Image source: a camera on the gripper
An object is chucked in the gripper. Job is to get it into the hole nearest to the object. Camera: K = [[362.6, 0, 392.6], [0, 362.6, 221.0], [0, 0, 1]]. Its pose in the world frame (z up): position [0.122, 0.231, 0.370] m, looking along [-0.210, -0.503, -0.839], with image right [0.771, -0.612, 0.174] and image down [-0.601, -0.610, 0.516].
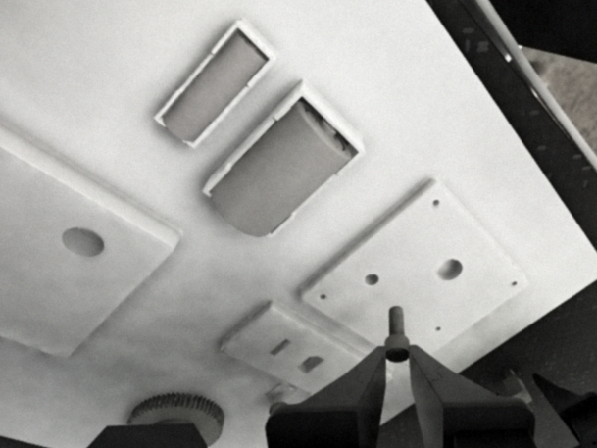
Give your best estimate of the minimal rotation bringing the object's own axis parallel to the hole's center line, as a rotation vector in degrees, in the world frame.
[2, 9, 0]

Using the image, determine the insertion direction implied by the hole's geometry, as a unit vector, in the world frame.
[0.00, 0.00, -1.00]

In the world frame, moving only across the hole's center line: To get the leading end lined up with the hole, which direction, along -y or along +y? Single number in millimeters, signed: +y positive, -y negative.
6.9

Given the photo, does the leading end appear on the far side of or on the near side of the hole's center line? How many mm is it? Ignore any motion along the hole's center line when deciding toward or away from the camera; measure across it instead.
Far side, 2.2 mm

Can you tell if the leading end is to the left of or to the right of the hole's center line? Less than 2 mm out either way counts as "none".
Right

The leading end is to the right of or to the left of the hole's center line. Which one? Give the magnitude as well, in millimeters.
Right, 10.1 mm

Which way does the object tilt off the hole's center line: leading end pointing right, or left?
Right

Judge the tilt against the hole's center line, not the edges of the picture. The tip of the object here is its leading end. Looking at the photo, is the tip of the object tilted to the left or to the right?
To the right.
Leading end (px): [395, 310]
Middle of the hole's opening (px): [371, 279]
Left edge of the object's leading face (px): [388, 311]
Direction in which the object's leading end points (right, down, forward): [-0.02, -0.58, 0.81]

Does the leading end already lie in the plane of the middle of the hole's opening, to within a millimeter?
No
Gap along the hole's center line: 27.4 mm
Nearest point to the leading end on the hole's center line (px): [377, 312]
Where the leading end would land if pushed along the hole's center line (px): [388, 278]
